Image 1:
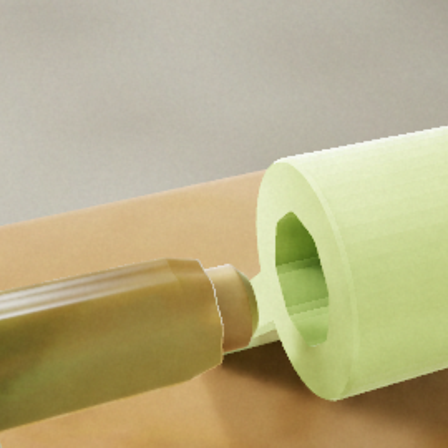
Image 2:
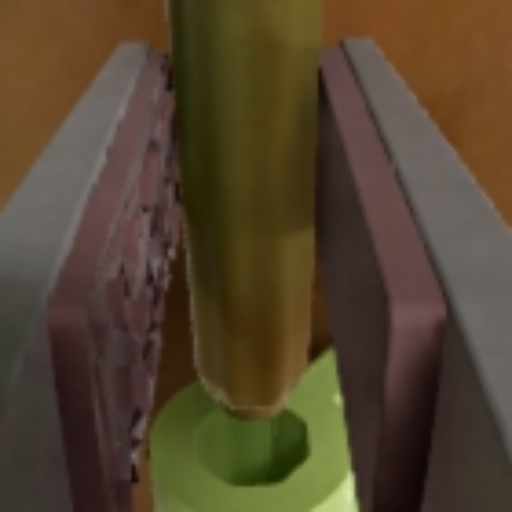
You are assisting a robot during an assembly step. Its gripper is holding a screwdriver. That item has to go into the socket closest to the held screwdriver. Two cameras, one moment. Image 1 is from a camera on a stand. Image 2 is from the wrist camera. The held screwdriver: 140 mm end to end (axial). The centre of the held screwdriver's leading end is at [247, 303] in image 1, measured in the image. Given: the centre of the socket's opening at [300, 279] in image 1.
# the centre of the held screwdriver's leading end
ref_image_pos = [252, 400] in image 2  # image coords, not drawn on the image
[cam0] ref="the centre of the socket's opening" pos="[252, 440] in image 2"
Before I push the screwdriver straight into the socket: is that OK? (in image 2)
Not yet. Shift the screwdriver 2 mm towards the camera. Then push it straight in.
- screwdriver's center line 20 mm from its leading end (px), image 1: [81, 342]
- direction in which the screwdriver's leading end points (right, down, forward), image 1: [0.89, -0.14, 0.43]
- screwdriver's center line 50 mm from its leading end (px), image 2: [245, 74]
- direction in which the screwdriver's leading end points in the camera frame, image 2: [0.04, 0.82, 0.57]
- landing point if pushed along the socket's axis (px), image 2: [252, 432]
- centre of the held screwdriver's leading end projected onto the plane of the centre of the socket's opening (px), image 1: [300, 290]
